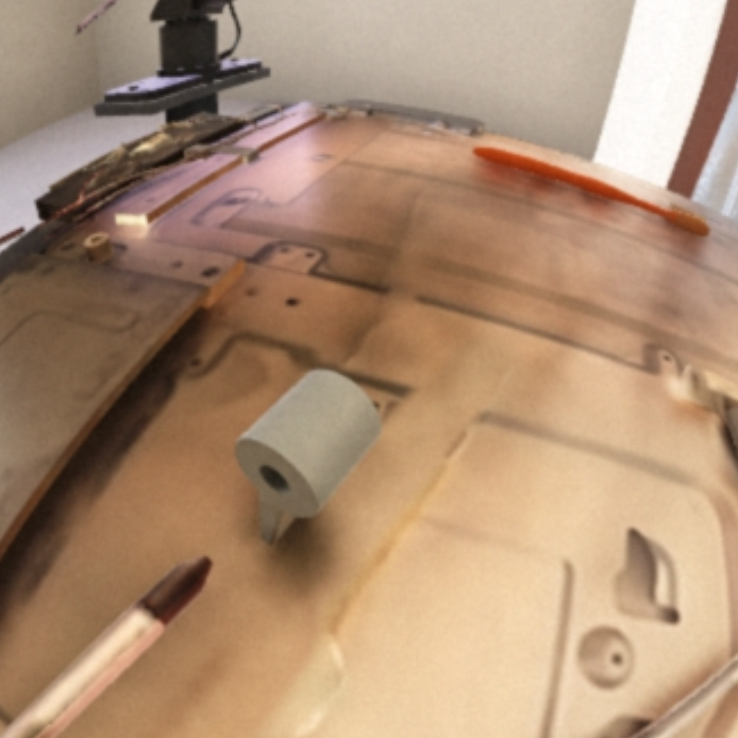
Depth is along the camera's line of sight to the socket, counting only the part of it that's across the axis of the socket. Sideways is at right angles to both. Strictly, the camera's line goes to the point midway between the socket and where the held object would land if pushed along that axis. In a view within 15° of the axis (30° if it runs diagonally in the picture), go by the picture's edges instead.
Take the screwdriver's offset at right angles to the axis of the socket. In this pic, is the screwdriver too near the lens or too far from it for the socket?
Too far

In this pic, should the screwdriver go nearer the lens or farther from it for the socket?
Nearer

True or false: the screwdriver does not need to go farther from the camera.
True

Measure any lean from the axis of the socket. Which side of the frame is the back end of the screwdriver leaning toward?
Left

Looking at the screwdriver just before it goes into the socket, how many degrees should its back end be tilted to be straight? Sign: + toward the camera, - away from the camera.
-9°

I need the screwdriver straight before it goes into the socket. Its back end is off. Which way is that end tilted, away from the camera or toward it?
Toward the camera.
